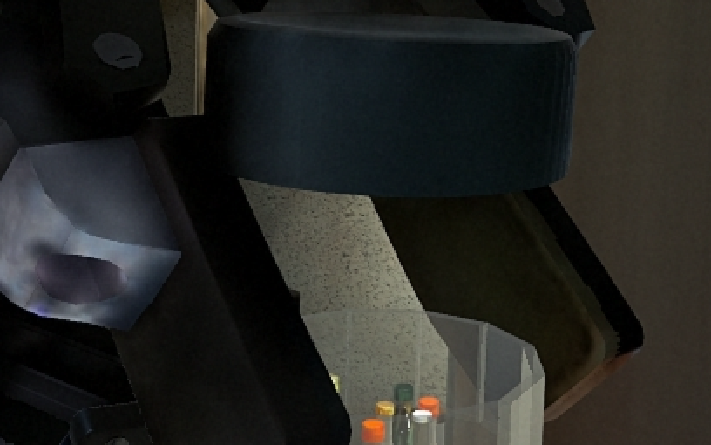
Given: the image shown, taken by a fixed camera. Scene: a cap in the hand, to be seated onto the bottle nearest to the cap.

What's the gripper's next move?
Shift the cap 4 mm nearer to the camera. Then slide it straight on.
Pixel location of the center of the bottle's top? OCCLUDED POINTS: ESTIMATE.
[384, 357]
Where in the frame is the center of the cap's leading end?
[386, 160]
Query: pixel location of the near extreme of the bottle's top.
[382, 422]
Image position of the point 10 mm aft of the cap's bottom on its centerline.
[390, 71]
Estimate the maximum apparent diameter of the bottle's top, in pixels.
315 px
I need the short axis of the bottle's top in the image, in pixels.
112 px
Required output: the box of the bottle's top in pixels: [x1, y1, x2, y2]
[227, 308, 542, 420]
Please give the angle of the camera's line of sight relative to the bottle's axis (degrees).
70 degrees
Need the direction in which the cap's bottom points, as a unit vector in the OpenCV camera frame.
[-0.05, 1.00, 0.07]
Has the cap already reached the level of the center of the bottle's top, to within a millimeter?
no
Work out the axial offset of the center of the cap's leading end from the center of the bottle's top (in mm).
21 mm
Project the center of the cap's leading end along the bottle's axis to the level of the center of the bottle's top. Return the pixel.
[379, 345]
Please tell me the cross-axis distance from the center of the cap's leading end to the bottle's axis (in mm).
4 mm
